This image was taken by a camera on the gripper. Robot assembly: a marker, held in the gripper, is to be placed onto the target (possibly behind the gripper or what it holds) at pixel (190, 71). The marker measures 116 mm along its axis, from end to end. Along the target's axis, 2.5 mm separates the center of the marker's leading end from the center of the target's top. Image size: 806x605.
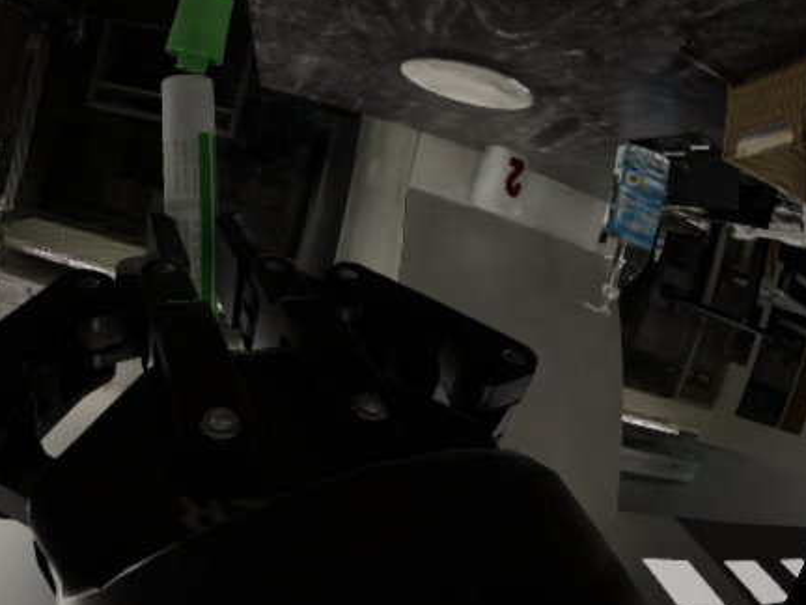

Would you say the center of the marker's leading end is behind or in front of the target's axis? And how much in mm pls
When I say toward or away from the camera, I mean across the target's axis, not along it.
Can't tell exactly from this view: somewhere between 2 mm in front and 14 mm behind. I'd look again from closer, or from another side.
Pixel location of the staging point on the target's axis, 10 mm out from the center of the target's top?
(183, 100)
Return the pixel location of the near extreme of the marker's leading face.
(187, 73)
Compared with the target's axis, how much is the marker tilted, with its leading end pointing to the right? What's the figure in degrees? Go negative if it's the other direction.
-15
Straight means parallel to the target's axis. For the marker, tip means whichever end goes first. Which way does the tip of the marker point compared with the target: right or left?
Left
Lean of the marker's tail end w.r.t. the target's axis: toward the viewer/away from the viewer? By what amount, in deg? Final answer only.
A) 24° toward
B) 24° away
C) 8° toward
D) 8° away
C
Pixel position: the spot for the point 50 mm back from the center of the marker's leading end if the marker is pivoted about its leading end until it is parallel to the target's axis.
(151, 226)
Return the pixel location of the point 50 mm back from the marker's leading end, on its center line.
(191, 232)
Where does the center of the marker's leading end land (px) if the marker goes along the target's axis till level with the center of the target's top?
(188, 73)
